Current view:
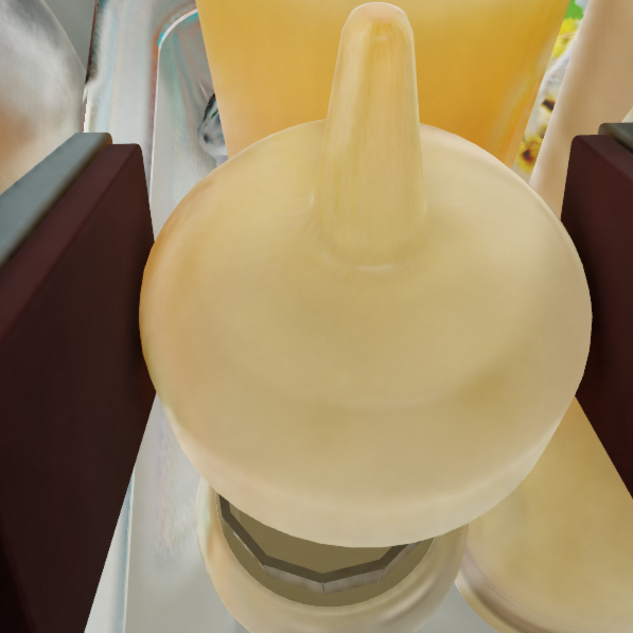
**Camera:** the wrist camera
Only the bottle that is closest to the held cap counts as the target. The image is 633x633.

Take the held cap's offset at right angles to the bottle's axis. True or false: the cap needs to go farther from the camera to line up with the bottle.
True
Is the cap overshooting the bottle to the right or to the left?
right
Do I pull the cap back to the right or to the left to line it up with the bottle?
left
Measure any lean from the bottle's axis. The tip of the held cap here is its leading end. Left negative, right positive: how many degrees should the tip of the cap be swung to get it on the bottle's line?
1.6°
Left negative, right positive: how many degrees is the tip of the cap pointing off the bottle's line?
-1.6°
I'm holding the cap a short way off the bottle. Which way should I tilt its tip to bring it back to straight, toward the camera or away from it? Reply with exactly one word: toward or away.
away
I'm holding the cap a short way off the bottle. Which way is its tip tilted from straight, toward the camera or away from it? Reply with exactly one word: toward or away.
toward
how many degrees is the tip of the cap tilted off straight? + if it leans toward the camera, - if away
+5.4°
